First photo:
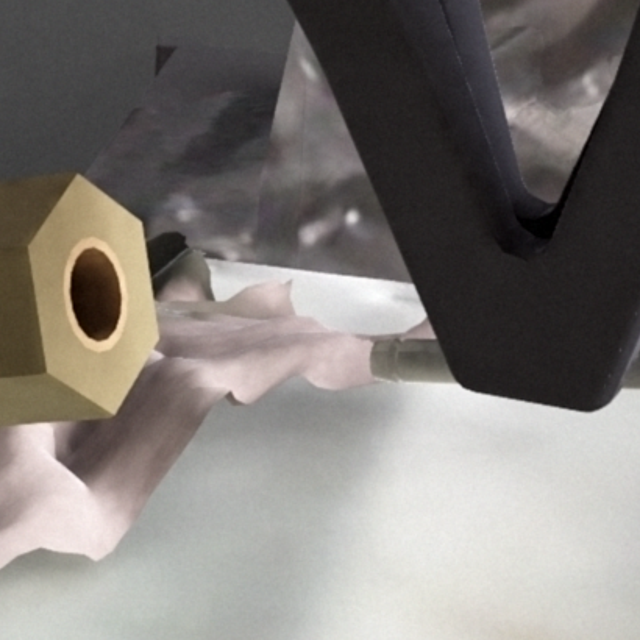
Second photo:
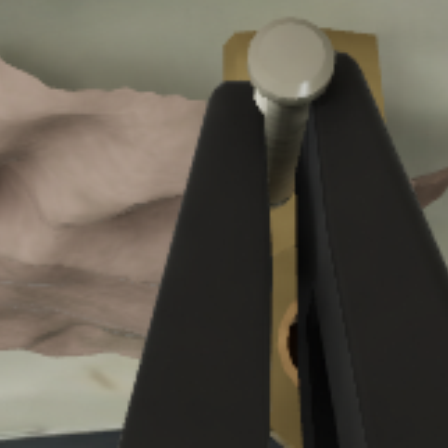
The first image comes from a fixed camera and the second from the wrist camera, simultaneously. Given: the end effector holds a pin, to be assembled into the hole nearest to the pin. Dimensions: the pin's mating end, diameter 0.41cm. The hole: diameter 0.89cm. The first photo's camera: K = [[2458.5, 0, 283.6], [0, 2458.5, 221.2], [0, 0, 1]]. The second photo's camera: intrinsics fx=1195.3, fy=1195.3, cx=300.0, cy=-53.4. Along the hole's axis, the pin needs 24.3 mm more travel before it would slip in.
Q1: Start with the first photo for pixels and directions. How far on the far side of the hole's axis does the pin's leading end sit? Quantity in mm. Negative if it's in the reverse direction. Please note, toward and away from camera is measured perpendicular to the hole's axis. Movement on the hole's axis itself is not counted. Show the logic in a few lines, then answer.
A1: Leading end at [377, 360], hole at [96, 294]
Gap along the axis ≈ 24.3 mm
Pushed straight in, it lands at [155, 379]
Its miss has a component of 50.9 px farther from the camera
Scale that way ≈ 5.56 px/mm
Offset = 50.9 / 5.56 = 9.2 mm
So: 9.2

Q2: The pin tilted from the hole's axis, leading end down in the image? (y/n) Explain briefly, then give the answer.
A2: Leading end at [377, 360]
10 mm back along its center line: [476, 362]
If it were straight, that would be at [475, 351]
The difference has a component of 11.1 px down in the image
At about 10.99 px/mm, that's 11.1 / 10.99 = 1.0 mm
Its back end leans asin(1.0 / 10) = 6° that way, so its leading end points up in the image
So: No
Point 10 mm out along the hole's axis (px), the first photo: [186, 284]
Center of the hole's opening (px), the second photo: [331, 341]
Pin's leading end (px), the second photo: [270, 189]
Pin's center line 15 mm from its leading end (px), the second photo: [279, 130]
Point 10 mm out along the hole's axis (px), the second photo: [340, 333]
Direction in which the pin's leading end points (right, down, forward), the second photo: [-0.07, 0.47, 0.88]
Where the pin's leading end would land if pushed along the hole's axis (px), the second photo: [263, 234]
